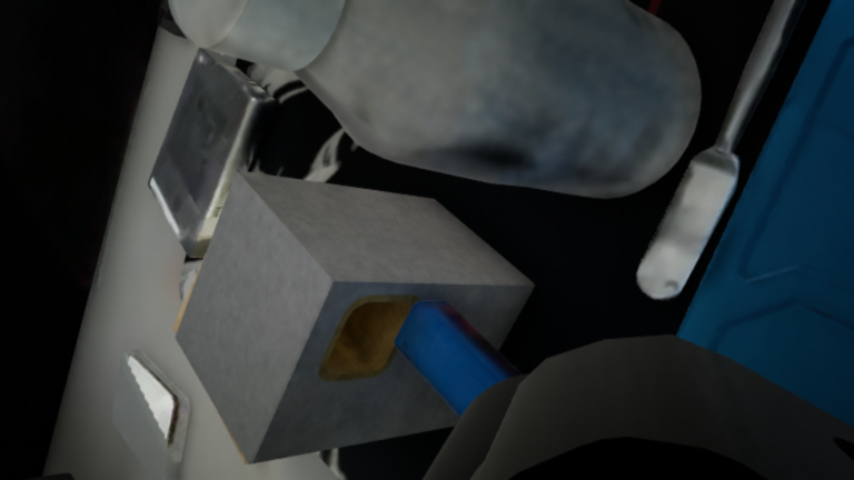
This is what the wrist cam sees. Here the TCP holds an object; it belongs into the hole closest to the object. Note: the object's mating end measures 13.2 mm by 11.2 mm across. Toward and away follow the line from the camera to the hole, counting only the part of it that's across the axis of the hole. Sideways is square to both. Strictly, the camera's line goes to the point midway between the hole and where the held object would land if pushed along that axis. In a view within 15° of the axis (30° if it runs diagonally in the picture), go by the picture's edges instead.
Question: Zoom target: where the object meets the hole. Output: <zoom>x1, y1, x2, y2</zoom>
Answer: <zoom>280, 200, 540, 460</zoom>
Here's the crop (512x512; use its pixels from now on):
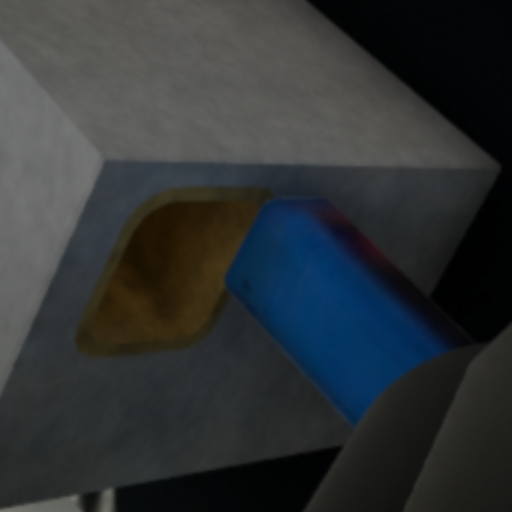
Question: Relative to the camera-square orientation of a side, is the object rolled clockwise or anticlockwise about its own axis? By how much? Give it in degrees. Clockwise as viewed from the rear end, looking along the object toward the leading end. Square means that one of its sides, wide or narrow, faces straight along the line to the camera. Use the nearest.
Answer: 32° anticlockwise
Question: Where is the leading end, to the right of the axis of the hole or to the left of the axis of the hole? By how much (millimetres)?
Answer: 10.2 mm right
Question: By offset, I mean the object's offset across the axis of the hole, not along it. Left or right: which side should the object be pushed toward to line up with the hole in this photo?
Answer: left
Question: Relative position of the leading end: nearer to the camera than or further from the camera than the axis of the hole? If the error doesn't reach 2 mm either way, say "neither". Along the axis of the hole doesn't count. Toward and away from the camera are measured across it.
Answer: Further
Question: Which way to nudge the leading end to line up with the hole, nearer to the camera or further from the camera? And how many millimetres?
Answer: 5.9 mm nearer
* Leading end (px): (268, 236)
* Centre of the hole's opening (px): (175, 272)
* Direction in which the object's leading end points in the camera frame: [-0.58, -0.52, 0.63]
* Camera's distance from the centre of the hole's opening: 15.3 cm
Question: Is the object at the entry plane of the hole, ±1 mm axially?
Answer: Yes
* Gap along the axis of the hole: 0.7 mm
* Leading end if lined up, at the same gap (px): (178, 276)
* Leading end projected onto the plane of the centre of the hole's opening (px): (264, 232)
